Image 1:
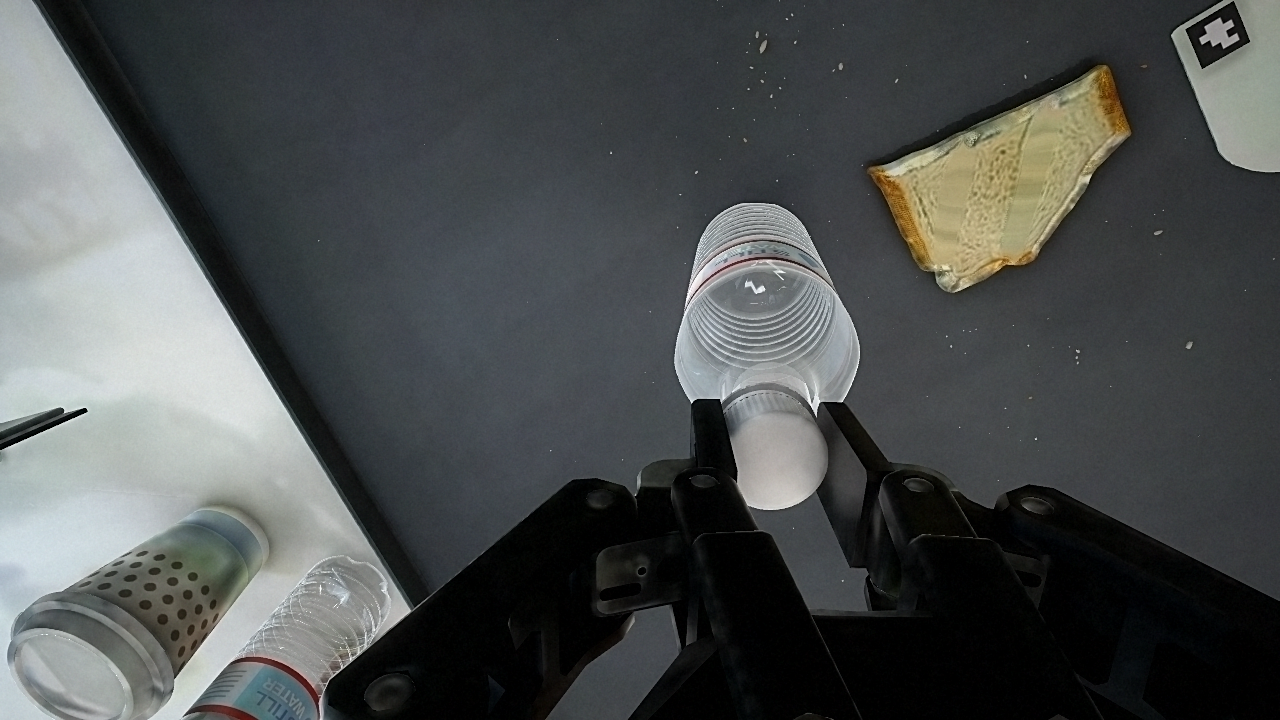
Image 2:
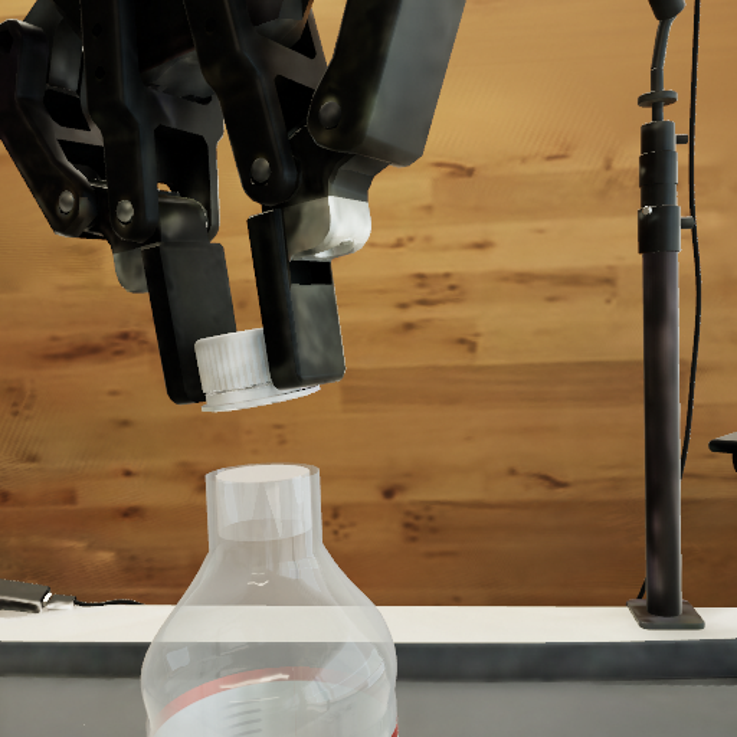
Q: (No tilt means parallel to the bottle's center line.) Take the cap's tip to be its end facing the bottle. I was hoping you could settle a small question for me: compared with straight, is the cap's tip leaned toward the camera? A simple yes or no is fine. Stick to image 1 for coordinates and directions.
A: No
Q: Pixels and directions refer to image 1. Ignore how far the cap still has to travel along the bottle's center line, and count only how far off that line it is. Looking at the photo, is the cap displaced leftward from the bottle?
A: Yes
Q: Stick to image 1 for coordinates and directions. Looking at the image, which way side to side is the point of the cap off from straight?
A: Left
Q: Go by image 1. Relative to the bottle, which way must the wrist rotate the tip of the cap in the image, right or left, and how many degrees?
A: Right, 8 degrees
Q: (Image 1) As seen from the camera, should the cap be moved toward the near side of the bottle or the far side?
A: far
